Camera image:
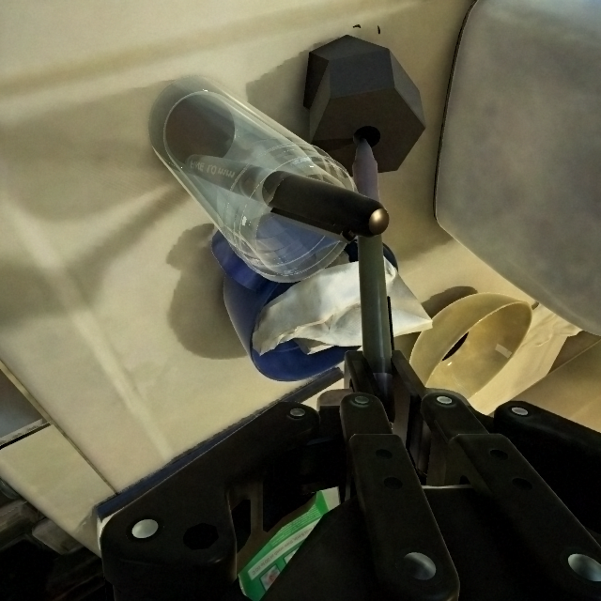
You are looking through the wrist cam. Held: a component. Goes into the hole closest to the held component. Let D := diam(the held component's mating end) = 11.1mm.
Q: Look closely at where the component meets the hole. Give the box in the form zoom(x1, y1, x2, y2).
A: zoom(310, 90, 430, 210)
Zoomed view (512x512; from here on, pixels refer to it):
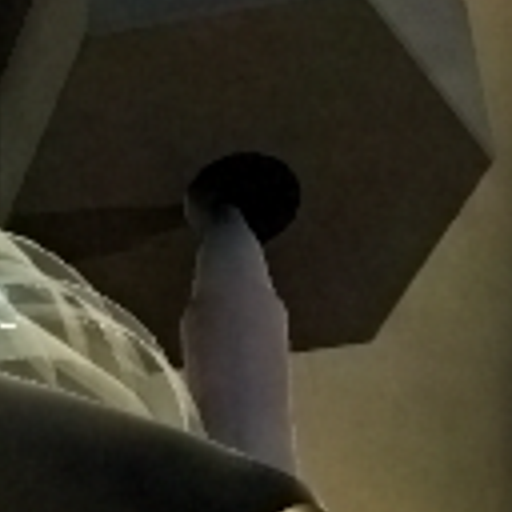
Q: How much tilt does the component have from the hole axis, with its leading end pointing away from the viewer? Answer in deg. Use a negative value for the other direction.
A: -3
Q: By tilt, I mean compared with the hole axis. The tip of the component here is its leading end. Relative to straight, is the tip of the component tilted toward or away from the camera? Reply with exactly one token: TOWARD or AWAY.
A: TOWARD
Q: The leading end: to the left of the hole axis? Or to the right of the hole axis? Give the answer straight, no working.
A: left
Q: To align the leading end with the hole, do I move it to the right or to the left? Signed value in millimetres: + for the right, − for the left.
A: 1.8
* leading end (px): [226, 213]
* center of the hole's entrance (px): [242, 201]
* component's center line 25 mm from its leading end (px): [238, 387]
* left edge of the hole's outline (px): [183, 210]
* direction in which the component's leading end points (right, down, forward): [0.02, -0.89, 0.46]
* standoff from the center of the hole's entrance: 1.8 mm
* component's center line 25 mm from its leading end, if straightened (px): [240, 376]
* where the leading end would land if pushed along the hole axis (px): [225, 203]
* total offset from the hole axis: 1.8 mm
